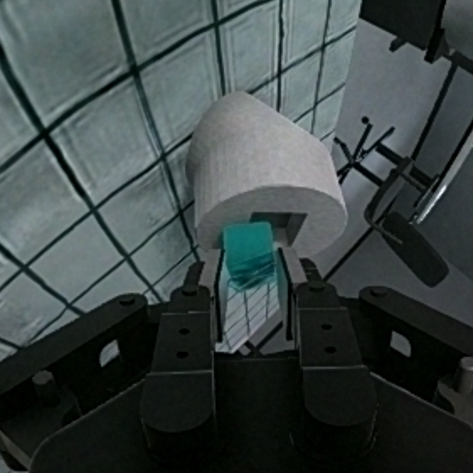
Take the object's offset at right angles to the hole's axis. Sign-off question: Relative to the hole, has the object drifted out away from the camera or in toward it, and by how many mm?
Out away from the camera, 3.2 mm
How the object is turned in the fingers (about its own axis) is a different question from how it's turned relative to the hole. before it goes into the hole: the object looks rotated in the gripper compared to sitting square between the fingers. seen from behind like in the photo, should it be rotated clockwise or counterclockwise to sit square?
clockwise
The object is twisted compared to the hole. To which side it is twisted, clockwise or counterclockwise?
Counterclockwise
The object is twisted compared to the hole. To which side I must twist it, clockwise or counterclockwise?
Clockwise
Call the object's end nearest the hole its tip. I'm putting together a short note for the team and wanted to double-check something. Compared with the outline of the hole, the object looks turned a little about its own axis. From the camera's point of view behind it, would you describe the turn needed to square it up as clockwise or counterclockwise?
Clockwise
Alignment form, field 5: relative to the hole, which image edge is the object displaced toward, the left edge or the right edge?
Left edge
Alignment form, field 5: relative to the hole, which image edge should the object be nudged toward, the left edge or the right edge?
Right edge
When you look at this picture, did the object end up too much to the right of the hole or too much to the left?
left
